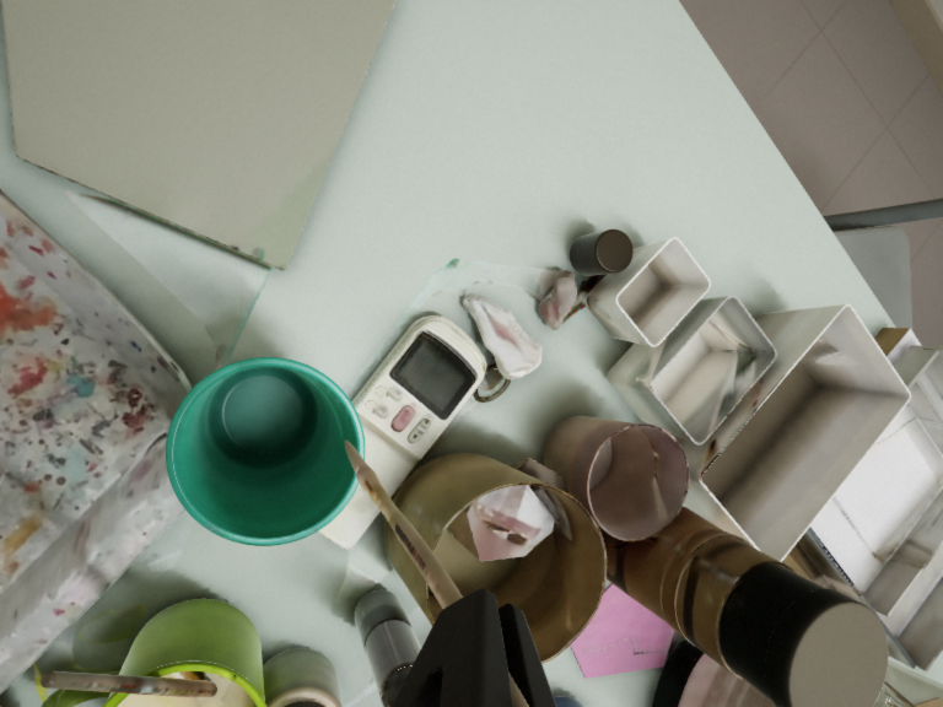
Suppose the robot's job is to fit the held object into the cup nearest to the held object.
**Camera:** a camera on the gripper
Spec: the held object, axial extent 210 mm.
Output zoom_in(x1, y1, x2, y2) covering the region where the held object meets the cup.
zoom_in(130, 147, 690, 707)
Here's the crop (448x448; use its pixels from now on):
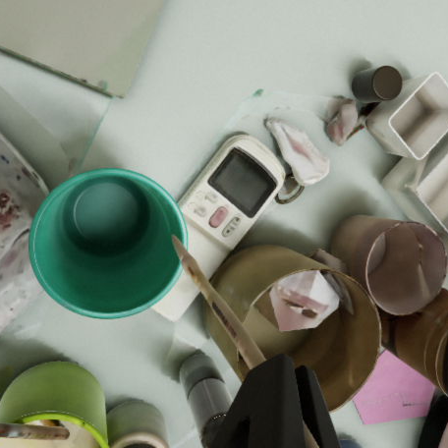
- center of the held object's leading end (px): (174, 237)
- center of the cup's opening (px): (111, 244)
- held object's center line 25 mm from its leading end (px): (181, 247)
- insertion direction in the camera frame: [-0.31, -0.06, 0.95]
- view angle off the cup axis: 12.1°
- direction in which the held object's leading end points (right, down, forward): [-0.31, -0.08, 0.95]
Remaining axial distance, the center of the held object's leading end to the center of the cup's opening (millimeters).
Hard to tell from nearly end-on: probably 0 to 20 mm. A look from the side would settle it.
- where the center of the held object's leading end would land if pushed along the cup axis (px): (171, 232)
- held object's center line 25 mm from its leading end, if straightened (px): (180, 246)
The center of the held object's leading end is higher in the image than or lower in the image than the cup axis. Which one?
higher
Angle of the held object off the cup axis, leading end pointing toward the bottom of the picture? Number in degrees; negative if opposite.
-1.0
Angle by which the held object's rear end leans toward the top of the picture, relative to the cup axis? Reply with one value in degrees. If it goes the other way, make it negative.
-1.0
